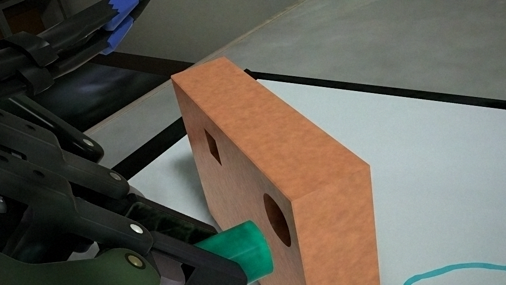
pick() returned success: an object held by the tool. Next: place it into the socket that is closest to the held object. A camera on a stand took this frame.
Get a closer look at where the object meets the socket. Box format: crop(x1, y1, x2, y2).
crop(190, 130, 340, 280)
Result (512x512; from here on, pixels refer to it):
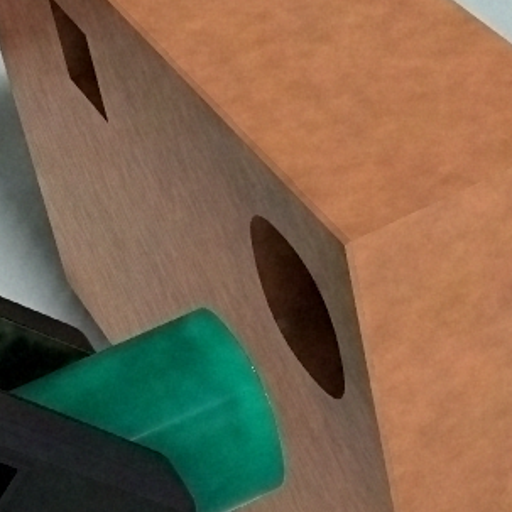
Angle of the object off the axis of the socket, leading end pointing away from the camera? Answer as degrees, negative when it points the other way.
1
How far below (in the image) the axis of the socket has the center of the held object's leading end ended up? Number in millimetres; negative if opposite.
6
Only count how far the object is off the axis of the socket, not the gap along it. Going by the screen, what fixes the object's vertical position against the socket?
Bring it higher
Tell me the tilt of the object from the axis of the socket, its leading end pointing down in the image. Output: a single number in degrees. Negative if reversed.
1
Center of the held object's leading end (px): (242, 395)
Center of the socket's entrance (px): (296, 306)
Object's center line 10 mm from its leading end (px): (153, 436)
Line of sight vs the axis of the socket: 75 deg
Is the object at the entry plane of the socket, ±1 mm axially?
No
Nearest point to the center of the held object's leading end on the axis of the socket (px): (221, 341)
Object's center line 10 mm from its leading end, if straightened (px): (153, 437)
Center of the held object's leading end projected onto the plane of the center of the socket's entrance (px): (317, 359)
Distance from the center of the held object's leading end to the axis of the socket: 6 mm
